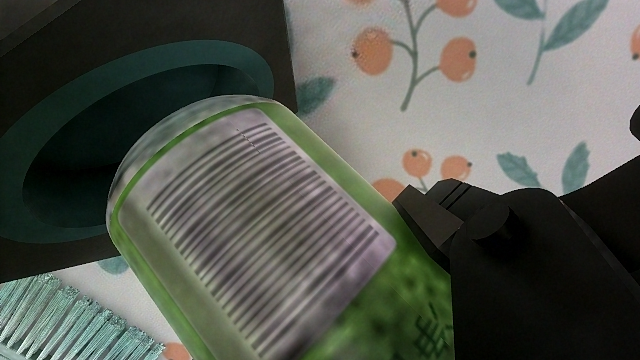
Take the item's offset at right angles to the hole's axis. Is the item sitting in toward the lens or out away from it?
out
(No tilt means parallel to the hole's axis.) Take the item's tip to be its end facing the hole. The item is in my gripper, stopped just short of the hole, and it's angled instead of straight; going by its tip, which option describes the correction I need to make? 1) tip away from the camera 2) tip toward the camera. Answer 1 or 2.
2
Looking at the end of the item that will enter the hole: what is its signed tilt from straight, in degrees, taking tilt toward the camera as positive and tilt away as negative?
-11°
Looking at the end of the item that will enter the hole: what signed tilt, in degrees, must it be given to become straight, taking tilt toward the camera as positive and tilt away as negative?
11°
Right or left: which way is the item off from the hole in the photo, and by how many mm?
Right, 5.0 mm
